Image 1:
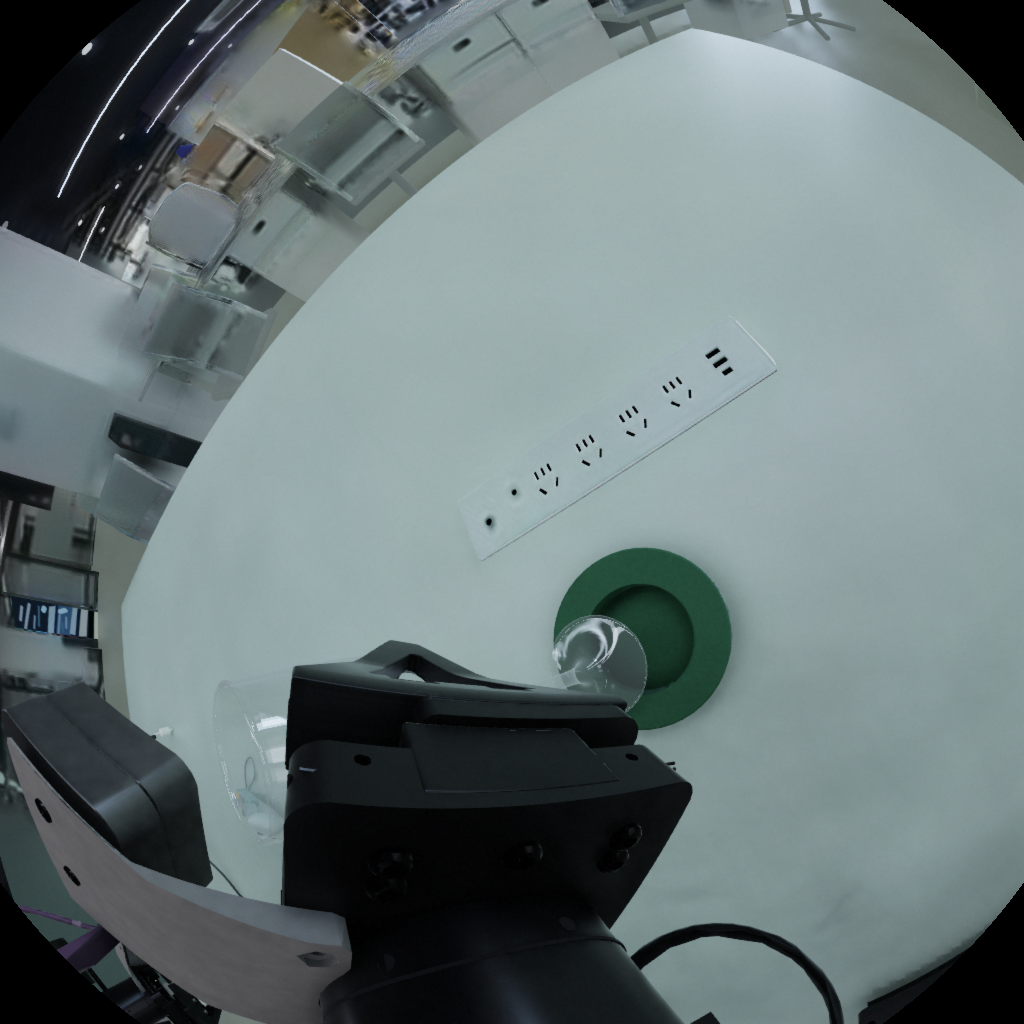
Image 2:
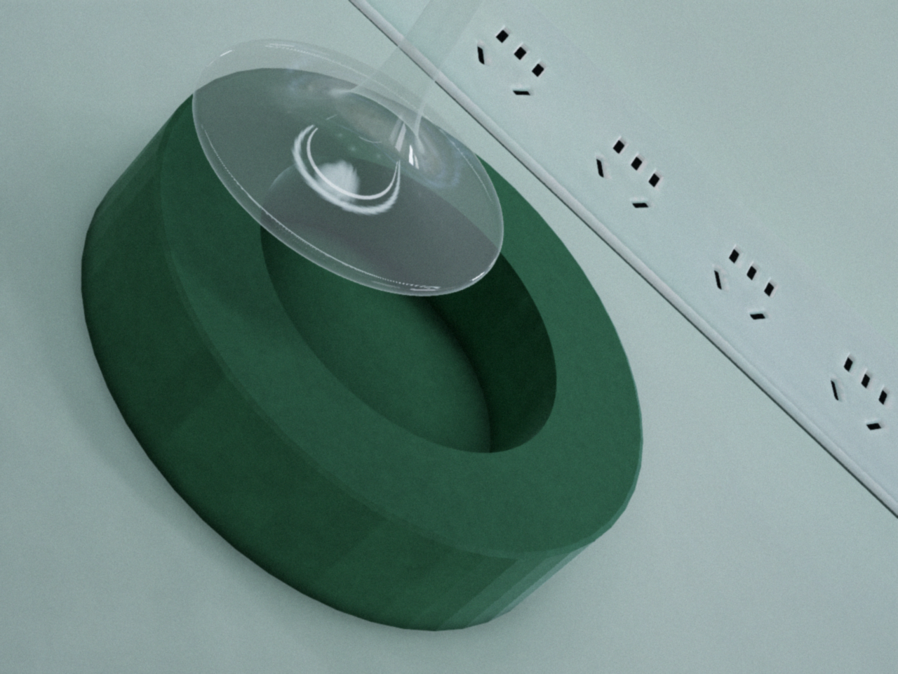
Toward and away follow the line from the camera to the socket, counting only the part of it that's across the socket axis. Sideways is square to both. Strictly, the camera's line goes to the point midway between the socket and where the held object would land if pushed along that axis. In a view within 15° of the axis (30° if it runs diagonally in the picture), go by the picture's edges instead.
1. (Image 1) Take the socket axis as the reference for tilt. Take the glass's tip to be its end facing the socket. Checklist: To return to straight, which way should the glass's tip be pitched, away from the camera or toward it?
The tip should be pitched 8° away from the camera.

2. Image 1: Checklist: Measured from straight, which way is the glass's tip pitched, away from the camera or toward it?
The tip is pitched 8° toward the camera.

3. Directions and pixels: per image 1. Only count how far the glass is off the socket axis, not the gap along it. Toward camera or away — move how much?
26.5 mm toward the camera.

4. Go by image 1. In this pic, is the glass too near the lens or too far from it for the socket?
Too far

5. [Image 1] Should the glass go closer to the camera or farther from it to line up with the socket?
Closer

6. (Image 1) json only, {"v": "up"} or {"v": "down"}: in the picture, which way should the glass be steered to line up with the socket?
{"v": "up"}

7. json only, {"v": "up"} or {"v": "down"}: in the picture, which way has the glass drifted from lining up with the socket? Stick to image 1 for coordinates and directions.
{"v": "down"}
